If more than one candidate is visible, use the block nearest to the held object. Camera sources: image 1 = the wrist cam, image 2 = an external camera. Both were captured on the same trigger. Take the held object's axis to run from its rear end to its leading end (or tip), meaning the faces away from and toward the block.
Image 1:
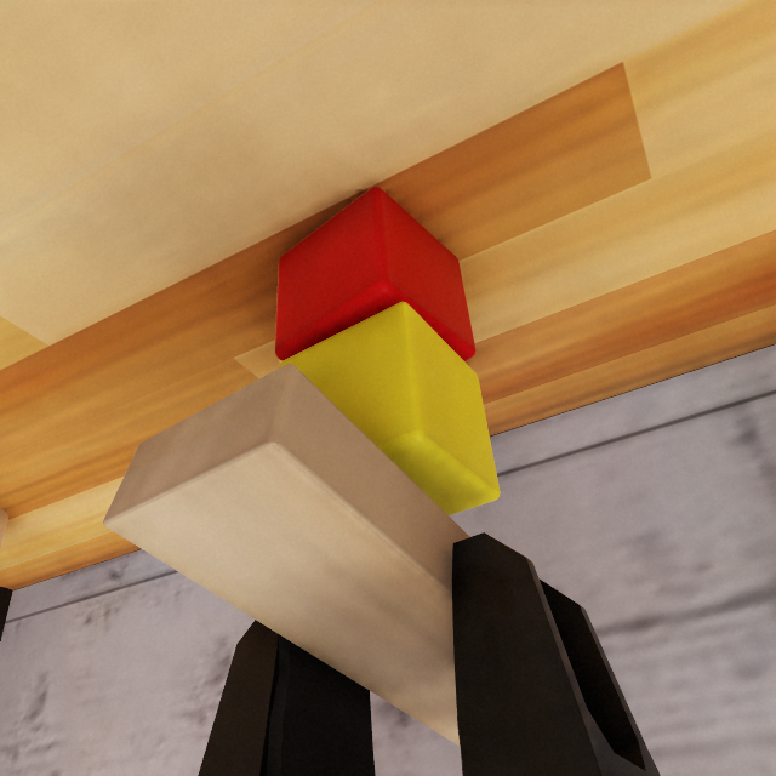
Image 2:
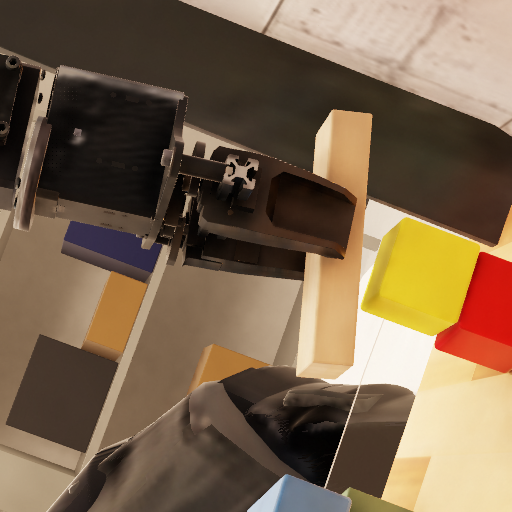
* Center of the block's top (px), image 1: (393, 498)
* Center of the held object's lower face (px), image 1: (398, 561)
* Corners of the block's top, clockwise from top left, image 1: (271, 496), (420, 436), (505, 500), (372, 544)
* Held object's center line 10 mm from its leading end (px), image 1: (396, 616)
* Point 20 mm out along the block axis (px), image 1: (403, 611)
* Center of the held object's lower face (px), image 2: (354, 247)
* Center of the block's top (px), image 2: (380, 263)
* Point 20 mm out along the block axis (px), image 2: (327, 243)
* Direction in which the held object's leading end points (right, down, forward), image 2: [0.98, 0.13, 0.14]
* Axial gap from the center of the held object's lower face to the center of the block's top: 11 mm
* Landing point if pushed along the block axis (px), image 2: (383, 258)
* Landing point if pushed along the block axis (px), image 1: (392, 503)
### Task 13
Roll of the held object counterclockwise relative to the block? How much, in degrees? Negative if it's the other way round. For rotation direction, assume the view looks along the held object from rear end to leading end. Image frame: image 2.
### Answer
1
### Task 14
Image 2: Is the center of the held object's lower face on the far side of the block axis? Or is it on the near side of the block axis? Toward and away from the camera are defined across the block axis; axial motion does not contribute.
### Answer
Near side
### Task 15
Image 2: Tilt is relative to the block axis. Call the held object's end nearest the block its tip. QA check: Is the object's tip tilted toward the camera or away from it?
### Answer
The tip is tilted 3° away from the camera.
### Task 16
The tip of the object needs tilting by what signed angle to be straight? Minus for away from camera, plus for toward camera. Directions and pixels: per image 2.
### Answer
+3°
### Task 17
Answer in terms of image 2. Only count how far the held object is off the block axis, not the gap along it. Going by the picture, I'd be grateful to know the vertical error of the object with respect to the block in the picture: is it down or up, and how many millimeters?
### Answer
Up, 2 mm
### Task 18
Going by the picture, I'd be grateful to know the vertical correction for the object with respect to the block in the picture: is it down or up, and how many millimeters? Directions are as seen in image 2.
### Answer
Down, 2 mm
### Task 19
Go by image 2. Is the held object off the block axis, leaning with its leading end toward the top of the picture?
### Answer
Yes
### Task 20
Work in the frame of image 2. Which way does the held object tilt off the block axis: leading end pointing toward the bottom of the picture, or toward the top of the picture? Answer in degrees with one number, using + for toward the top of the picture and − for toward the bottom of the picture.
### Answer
13
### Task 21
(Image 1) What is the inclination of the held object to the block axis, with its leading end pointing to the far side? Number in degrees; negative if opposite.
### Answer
12
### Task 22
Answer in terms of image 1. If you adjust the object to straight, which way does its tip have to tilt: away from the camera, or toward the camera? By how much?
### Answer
Toward the camera, 12 degrees
